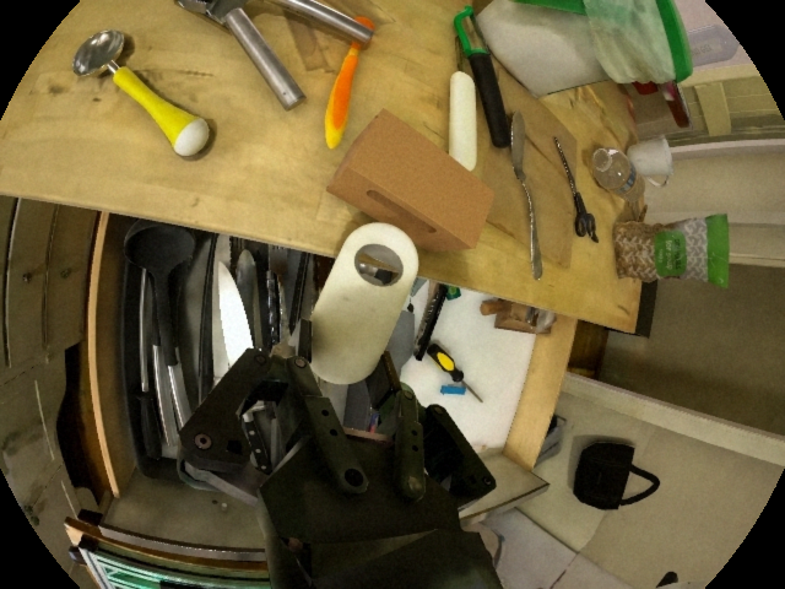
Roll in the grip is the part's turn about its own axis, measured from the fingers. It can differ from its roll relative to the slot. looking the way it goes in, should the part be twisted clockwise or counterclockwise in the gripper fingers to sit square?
clockwise
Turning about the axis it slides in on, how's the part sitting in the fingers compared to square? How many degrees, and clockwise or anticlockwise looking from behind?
13 degrees anticlockwise
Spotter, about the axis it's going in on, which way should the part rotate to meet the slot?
Clockwise
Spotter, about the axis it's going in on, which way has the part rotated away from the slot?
Counterclockwise
